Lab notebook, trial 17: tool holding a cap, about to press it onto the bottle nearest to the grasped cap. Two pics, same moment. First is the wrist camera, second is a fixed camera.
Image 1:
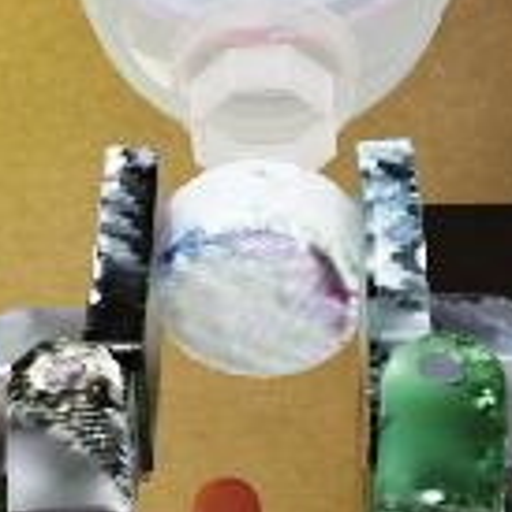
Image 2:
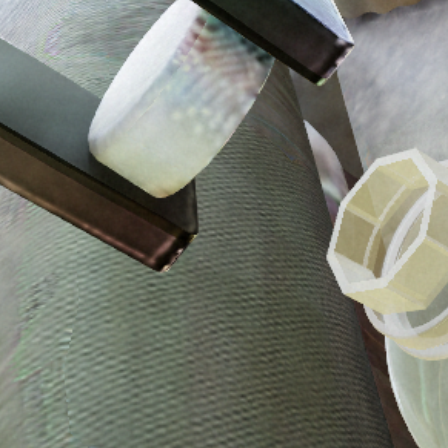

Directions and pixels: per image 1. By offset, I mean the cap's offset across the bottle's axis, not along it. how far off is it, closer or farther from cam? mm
closer, 6.0 mm

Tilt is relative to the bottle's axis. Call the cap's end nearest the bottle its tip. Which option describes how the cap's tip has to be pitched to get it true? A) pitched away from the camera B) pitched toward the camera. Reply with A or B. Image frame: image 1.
B
